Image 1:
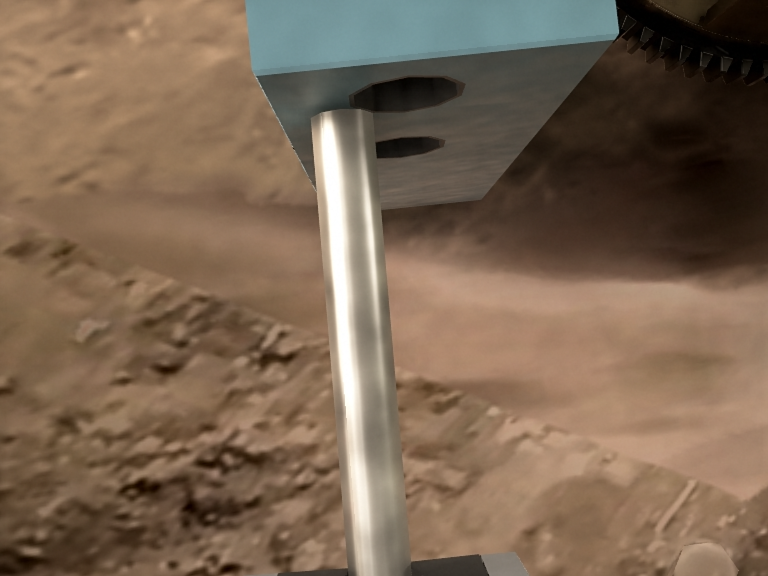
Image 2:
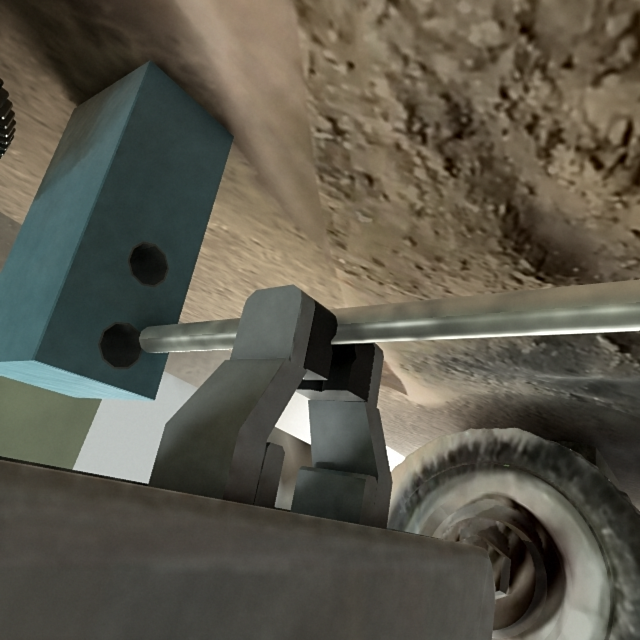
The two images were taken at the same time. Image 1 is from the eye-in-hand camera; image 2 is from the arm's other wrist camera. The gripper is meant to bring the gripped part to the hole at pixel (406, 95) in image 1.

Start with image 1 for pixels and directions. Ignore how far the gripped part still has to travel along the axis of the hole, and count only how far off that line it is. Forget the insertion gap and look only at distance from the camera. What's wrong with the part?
Too far from the camera.

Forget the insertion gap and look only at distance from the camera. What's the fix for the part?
Move it toward the camera.

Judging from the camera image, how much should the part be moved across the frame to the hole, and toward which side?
9.0 mm toward the right

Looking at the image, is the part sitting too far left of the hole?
Yes
